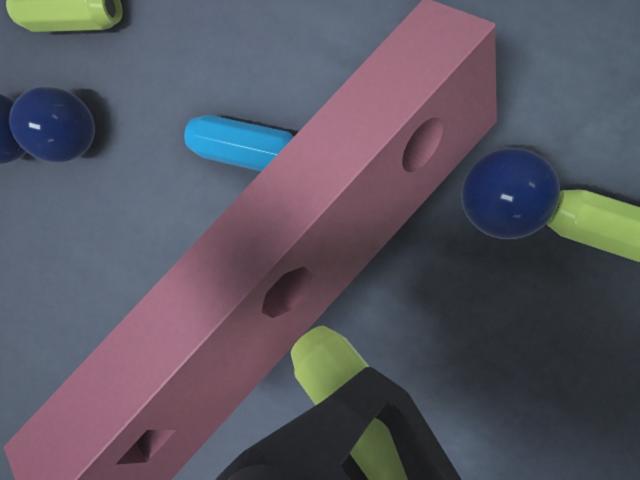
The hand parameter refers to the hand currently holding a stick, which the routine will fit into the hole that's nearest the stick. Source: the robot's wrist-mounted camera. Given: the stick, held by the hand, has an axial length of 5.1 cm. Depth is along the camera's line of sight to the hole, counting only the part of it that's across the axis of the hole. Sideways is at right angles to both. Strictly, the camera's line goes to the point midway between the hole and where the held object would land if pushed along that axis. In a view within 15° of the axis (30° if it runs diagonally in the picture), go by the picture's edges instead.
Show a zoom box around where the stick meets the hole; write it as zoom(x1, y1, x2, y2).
zoom(180, 150, 490, 460)
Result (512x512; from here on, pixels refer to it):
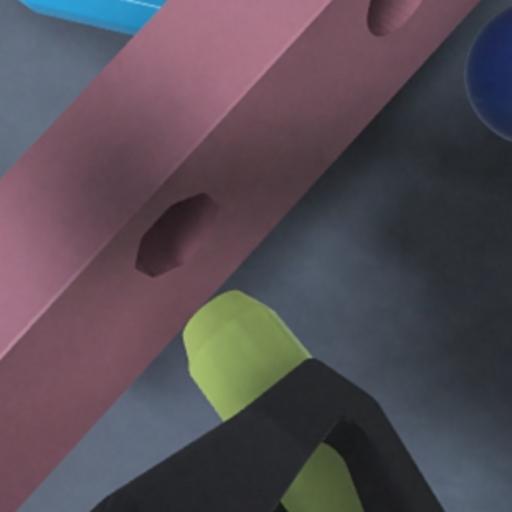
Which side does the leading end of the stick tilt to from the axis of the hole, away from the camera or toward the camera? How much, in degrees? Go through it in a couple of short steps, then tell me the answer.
Leading end at x=212, y=314
30 mm back along its center line: x=315, y=449
If it were straight, that would be at x=326, y=436
The difference has a component of 1.8 px away from the camera
At about 1.24 px/mm, that's 1.8 / 1.24 = 1.5 mm
Its back end leans asin(1.5 / 30) = 3° that way, so its leading end points toward the camera
Final answer: toward, 3 deg
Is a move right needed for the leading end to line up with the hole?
yes
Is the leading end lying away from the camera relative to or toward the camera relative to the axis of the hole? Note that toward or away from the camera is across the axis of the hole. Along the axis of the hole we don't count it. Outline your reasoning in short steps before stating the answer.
Leading end at x=212, y=314, hole at x=178, y=235
Gap along the axis ≈ 12.4 mm
Pushed straight in, it lands at x=171, y=271
Its miss has a component of 21.3 px away from the camera
Scale that way ≈ 2.49 px/mm
Offset = 21.3 / 2.49 = 8.6 mm
Final answer: away
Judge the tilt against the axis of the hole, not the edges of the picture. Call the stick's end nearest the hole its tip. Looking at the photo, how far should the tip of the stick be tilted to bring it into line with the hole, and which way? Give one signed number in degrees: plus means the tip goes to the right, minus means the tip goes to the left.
-5°
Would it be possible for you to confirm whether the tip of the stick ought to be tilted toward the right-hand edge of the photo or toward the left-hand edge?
It ought to be tilted toward the left-hand edge.
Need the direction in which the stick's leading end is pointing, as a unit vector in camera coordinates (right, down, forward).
[-0.59, -0.64, 0.49]
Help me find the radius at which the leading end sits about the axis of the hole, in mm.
10.2 mm
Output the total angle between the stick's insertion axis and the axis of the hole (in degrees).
6 deg
